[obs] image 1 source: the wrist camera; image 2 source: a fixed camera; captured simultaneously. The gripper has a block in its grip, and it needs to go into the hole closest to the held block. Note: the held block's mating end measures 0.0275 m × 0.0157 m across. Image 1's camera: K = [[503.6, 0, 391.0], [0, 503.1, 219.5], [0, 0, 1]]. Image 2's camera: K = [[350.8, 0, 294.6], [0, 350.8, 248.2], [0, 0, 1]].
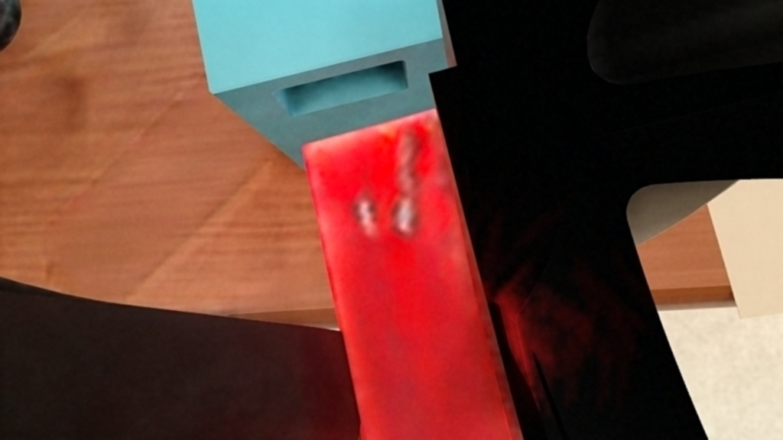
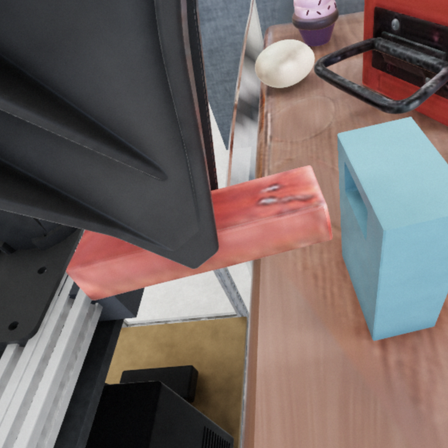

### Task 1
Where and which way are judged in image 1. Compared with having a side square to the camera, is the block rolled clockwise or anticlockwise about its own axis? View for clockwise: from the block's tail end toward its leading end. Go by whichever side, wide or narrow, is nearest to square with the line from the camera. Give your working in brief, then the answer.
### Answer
Across its leading end, its midline runs from [313, 149] to [443, 113]
Square to the camera, that would run from [309, 146] to [444, 117]
So it's rolled about 11° anticlockwise
=> anticlockwise
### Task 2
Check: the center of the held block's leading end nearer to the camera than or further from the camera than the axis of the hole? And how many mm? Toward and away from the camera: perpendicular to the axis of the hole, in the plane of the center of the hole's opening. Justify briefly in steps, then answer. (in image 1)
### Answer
Image 1: leading end at [376, 132], hole at [343, 90]
Image 2: leading end at [322, 200], hole at [355, 200]
Let g be the gap along the axis, d the offset away from image 1's camera, and s the offset to the right in image 1
s ≈ 4.9 mm
In image 1 it looks 9.2 mm out along the axis: 0.93 g + 0.37 d - 0.01 s = 9.2
In image 2 it looks -2.5 mm across the axis (down is positive): 0.66 d + 0.75 s = -2.5
Solving: g = 13.7 mm, d = -9.4 mm
=> 9.4 mm nearer
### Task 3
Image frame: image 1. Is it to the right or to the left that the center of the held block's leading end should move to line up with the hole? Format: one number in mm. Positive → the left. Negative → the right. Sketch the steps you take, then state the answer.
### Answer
Leading end at [376, 132], hole at [343, 90]
Gap along the axis ≈ 13.7 mm
Pushed straight in, it lands at [362, 68]
Its miss has a component of 22.9 px to the right
Scale that way ≈ 4.72 px/mm
Offset = 22.9 / 4.72 = 4.9 mm
=> 4.9
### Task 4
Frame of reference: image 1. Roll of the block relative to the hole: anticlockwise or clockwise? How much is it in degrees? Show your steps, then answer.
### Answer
Across its leading end, its midline runs from [313, 149] to [443, 113]
Matched to the hole, that would run from [310, 147] to [444, 116]
So it's rolled about 9° anticlockwise
=> 9° anticlockwise
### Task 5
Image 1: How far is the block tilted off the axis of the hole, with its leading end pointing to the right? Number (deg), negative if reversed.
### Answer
0
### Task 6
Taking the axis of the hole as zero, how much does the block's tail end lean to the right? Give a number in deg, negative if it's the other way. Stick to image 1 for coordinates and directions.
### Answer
0
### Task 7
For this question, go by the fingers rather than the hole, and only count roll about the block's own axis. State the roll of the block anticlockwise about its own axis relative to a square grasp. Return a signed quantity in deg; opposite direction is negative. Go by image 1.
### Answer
2
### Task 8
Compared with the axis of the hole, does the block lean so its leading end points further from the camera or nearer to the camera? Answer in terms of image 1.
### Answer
nearer
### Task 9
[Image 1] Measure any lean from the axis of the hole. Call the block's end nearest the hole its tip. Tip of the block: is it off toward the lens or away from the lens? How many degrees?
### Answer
Toward the lens, 2°
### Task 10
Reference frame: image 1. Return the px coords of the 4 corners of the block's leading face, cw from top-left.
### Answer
[298, 142], [438, 103], [448, 122], [326, 155]
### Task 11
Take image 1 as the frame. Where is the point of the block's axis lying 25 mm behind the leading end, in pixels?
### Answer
[403, 254]
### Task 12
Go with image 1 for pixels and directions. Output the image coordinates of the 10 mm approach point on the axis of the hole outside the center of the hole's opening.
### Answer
[353, 133]
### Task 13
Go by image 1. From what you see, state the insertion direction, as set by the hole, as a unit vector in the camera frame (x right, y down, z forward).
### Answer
[-0.22, -0.97, 0.11]
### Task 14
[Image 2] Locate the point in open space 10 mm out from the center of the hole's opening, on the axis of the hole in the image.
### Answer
[329, 206]
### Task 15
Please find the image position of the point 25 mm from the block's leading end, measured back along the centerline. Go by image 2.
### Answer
[254, 218]
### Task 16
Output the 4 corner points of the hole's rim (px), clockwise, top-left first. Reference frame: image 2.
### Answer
[344, 160], [367, 210], [366, 241], [345, 192]
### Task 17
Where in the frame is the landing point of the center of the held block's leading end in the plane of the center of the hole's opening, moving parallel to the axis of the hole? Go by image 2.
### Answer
[359, 191]
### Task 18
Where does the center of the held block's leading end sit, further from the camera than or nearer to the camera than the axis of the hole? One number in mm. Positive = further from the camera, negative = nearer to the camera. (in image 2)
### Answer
-10.2
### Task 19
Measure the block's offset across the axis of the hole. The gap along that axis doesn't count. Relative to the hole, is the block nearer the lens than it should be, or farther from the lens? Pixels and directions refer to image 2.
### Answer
Nearer
